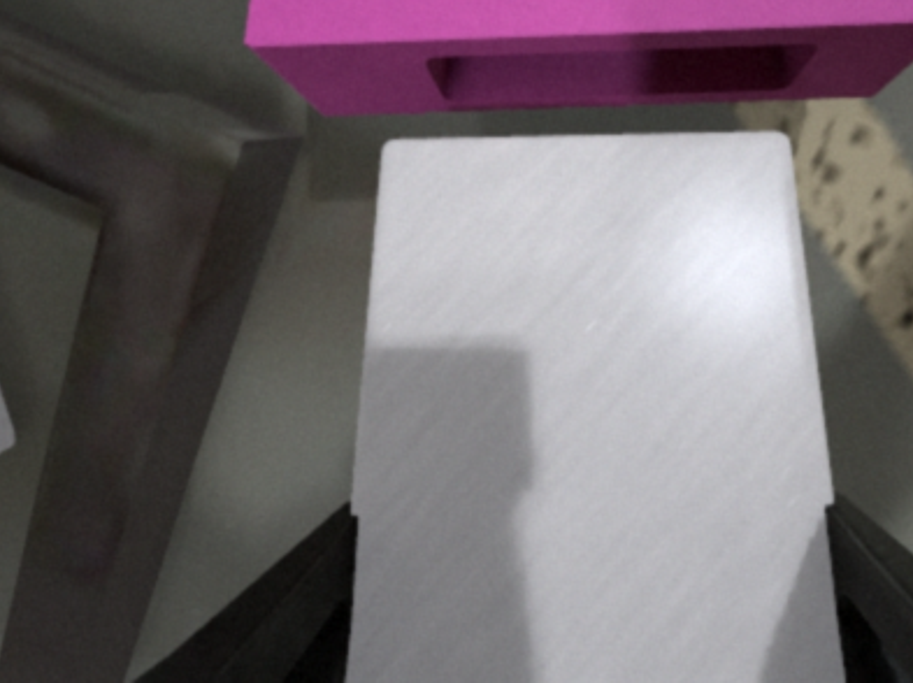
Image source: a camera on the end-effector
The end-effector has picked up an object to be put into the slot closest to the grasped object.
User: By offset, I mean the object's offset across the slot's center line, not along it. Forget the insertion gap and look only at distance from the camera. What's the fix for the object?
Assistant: Move it away from the camera.
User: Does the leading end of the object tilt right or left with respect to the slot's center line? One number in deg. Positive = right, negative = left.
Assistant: 0.9
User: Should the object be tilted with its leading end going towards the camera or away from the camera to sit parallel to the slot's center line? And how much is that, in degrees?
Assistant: 0.8° towards
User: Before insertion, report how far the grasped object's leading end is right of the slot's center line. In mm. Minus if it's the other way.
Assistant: -8.4
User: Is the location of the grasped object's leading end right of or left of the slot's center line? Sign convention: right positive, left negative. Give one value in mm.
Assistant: -8.4
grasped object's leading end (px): (583, 148)
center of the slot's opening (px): (617, 74)
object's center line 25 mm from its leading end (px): (585, 260)
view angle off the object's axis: 66.3°
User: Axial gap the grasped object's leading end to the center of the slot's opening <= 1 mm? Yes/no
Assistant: no
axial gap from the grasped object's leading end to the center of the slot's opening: 18.6 mm
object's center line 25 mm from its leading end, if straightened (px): (587, 260)
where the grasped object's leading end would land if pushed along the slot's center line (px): (581, 72)
